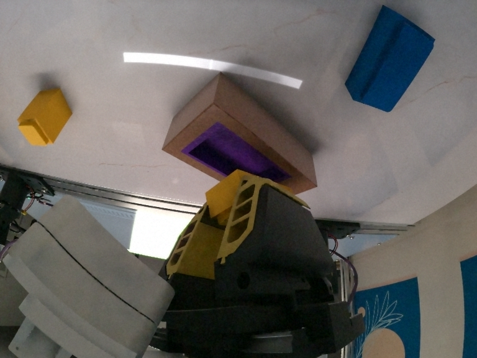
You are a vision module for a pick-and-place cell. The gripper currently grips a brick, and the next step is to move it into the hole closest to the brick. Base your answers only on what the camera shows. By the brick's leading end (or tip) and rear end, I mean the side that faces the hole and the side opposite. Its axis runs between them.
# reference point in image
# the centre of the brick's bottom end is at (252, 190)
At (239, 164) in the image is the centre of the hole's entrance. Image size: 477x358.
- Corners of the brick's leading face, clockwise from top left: (204, 192), (237, 168), (291, 188), (262, 204)
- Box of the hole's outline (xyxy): [187, 127, 286, 189]
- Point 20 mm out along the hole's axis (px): (238, 188)
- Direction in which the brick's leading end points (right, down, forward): [-0.22, -0.85, 0.48]
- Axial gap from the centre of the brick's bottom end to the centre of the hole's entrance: 15 mm
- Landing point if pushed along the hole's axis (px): (252, 173)

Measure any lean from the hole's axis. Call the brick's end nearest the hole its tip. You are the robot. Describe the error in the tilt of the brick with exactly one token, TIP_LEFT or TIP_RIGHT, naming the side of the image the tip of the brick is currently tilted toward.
TIP_LEFT

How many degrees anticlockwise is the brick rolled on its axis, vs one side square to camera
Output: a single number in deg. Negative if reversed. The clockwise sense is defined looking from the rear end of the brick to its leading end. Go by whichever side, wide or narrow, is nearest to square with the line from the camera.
35

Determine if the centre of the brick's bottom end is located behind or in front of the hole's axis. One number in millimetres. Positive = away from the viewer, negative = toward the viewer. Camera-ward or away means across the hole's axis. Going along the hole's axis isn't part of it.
10

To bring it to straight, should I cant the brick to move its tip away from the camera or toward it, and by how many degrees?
Tip away from the camera, 3°

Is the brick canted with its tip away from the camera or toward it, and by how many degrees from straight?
Tip toward the camera, 3°
